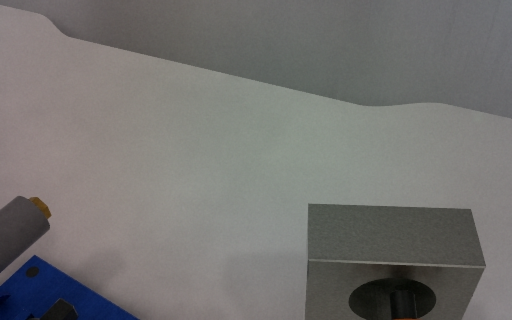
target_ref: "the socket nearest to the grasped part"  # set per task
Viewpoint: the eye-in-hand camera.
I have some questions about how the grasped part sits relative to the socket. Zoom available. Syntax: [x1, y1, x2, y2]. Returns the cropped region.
[300, 110, 510, 320]
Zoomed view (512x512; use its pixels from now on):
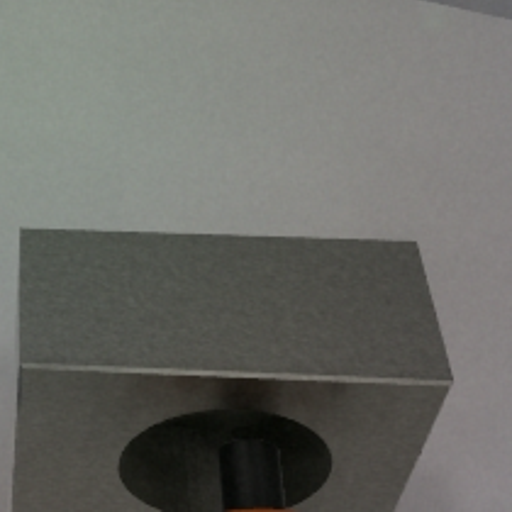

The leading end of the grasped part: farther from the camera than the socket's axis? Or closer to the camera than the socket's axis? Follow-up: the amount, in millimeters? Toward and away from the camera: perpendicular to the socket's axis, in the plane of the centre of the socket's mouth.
closer, 7.7 mm

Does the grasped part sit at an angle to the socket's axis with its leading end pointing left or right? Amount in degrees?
right, 1 degree

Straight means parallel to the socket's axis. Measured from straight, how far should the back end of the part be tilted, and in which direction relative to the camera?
12°, toward the camera

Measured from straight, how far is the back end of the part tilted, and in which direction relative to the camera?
12°, away from the camera

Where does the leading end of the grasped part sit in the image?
(247, 447)

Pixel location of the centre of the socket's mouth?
(223, 467)

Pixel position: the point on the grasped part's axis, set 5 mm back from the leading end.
(250, 480)

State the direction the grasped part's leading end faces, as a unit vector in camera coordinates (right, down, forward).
[0.05, -0.83, 0.55]

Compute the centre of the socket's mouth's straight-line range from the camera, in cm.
22.0 cm

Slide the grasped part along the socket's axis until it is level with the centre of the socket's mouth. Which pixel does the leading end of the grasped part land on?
(246, 439)

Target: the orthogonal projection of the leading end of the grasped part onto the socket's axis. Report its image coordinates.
(224, 476)
